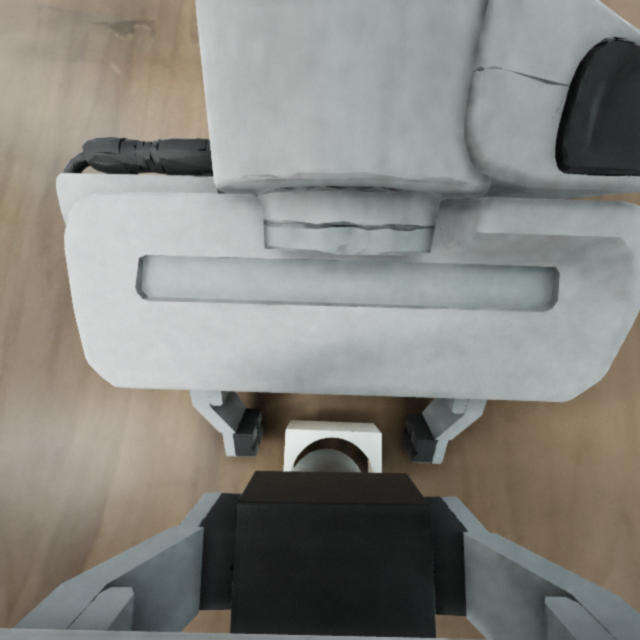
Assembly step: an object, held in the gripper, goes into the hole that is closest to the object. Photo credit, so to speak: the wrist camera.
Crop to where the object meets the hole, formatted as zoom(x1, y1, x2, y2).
zoom(210, 340, 510, 640)
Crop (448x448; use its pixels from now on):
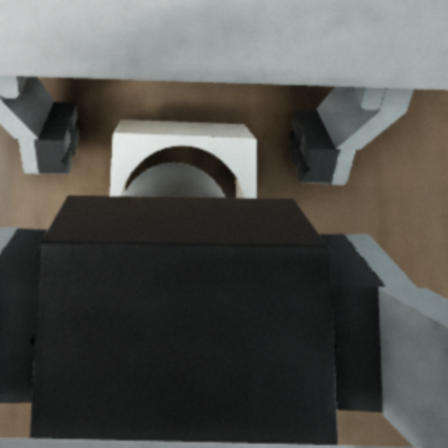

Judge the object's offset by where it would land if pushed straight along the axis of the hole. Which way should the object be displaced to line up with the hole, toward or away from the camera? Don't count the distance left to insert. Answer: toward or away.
toward

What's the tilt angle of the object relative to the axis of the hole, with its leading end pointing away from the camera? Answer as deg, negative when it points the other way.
-1
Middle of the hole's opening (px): [182, 213]
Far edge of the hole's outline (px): [187, 284]
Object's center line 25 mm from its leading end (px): [176, 272]
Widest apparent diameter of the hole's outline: 139 px
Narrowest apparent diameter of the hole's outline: 127 px
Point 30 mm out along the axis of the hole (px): [187, 271]
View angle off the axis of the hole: 23 deg
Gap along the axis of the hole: 1.4 mm
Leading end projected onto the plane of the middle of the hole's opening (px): [174, 219]
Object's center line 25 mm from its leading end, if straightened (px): [175, 270]
